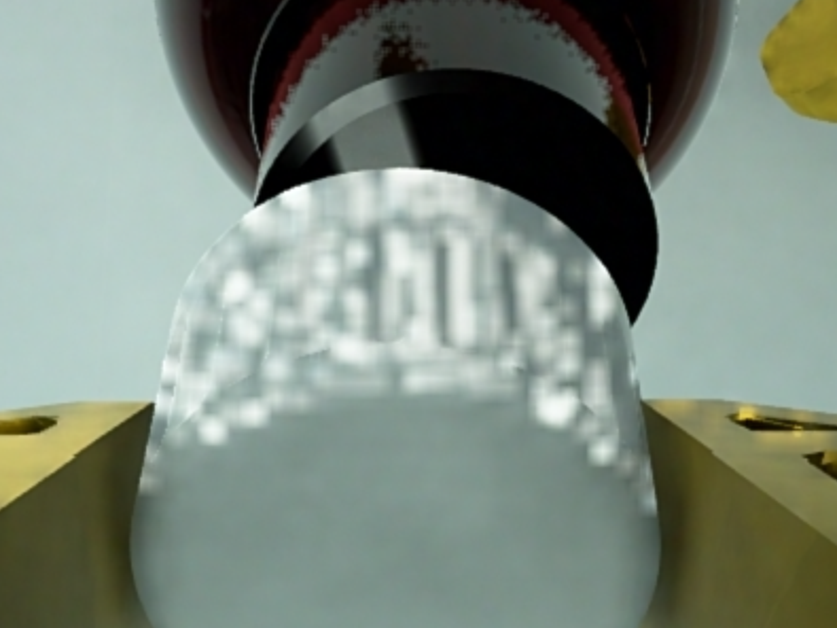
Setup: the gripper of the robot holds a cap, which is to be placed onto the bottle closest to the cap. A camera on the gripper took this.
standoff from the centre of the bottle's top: 2 mm
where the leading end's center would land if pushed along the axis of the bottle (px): [403, 352]
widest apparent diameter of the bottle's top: 409 px
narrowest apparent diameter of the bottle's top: 346 px
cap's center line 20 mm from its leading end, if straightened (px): [399, 588]
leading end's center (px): [403, 371]
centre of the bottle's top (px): [455, 256]
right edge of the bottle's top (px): [660, 256]
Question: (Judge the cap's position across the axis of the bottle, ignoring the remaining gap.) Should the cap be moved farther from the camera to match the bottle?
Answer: No
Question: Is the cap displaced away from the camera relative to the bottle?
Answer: Yes
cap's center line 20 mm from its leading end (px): [397, 586]
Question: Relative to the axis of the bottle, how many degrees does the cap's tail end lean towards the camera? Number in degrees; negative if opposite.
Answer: 1
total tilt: 1°
